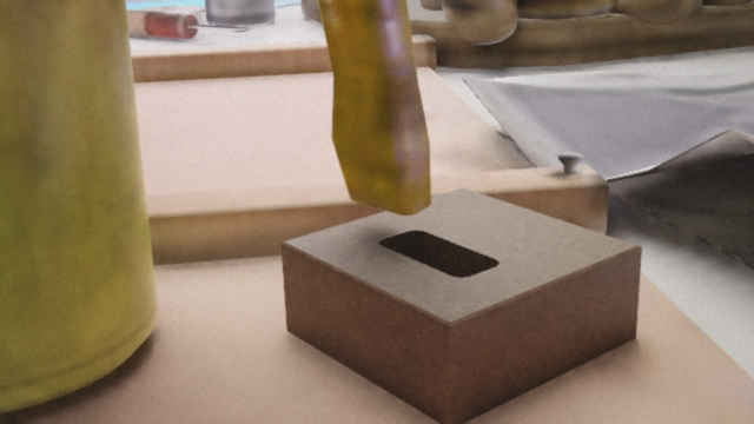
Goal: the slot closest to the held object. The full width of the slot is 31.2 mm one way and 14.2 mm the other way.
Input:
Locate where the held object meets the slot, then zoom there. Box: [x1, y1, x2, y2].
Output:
[150, 0, 550, 400]
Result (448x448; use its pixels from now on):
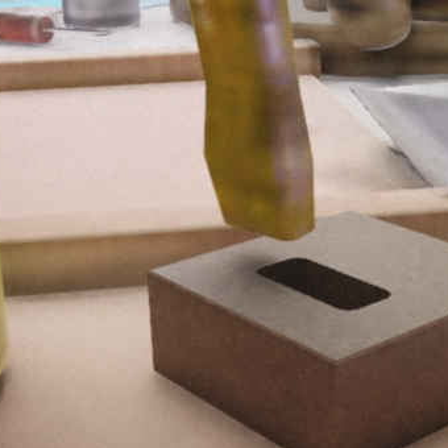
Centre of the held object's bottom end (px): (269, 228)
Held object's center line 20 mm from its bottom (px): (254, 146)
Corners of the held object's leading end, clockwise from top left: (221, 227), (247, 211), (319, 230), (293, 247)
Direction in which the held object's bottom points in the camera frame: [0.16, 0.88, 0.44]
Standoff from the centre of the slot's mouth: 7.8 mm
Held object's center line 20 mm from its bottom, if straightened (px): (266, 142)
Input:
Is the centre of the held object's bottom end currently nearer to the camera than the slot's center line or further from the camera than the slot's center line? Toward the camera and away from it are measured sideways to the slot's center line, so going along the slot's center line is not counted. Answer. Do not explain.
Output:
Further
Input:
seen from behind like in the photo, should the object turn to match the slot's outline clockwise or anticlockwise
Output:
clockwise
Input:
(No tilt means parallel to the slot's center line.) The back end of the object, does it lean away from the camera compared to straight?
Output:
No
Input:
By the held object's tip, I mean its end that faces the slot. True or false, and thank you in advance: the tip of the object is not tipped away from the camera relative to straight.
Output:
False
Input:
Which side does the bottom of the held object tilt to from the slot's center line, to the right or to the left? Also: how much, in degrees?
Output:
8° right
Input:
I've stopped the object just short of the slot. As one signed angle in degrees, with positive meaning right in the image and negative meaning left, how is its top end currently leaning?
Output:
-8°
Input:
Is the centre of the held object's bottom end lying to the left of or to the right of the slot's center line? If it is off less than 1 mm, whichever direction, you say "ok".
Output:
Left
